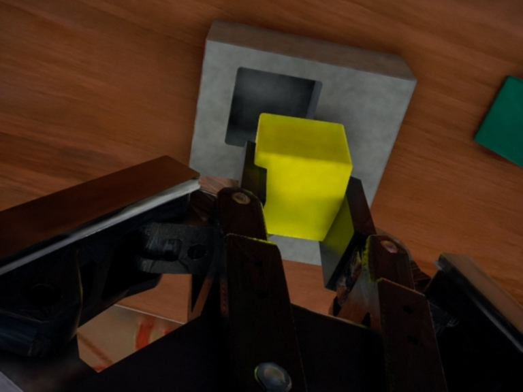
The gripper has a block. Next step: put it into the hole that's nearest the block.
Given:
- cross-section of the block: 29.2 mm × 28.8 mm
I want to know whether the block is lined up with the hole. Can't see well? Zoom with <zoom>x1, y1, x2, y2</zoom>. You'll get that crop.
<zoom>200, 30, 450, 280</zoom>
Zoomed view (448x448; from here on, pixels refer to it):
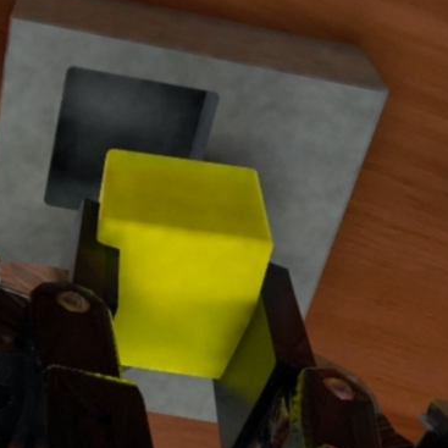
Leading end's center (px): (169, 223)
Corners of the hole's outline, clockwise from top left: (67, 63), (220, 93), (184, 230), (43, 204)
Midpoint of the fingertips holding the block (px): (165, 276)
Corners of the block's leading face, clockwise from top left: (107, 144), (257, 167), (224, 295), (87, 274)
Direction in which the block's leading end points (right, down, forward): [0.04, -0.53, 0.84]
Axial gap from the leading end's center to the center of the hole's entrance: 8.9 mm
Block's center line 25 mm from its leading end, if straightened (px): (173, 289)
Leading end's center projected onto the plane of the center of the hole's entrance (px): (167, 203)

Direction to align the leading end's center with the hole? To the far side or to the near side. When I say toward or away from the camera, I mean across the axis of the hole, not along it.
Near side

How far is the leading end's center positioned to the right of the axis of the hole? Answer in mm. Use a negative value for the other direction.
7.6

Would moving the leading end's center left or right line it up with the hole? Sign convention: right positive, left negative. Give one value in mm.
-7.6

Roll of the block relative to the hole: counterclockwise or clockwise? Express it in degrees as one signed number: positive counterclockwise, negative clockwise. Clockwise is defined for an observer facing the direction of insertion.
2

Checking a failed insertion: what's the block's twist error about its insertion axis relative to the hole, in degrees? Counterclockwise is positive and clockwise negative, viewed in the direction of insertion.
2°

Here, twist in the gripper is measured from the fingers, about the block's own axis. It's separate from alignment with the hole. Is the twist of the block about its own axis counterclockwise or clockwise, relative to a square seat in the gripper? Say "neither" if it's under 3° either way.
Counterclockwise

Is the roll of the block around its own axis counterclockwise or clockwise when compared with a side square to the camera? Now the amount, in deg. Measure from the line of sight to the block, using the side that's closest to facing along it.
Clockwise, 12°
